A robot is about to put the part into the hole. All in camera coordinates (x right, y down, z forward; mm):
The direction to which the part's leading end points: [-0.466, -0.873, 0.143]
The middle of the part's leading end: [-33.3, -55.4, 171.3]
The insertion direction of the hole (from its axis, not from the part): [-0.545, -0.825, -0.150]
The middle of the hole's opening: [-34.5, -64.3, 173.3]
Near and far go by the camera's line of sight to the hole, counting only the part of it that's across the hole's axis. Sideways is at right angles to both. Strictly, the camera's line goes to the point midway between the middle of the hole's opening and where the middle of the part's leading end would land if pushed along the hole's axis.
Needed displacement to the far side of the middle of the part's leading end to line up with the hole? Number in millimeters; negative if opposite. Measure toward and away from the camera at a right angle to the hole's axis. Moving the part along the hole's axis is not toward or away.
+3.3
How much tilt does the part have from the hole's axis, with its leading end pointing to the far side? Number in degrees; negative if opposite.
+17
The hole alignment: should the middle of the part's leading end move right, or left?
Right
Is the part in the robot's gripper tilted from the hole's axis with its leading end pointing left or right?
Right
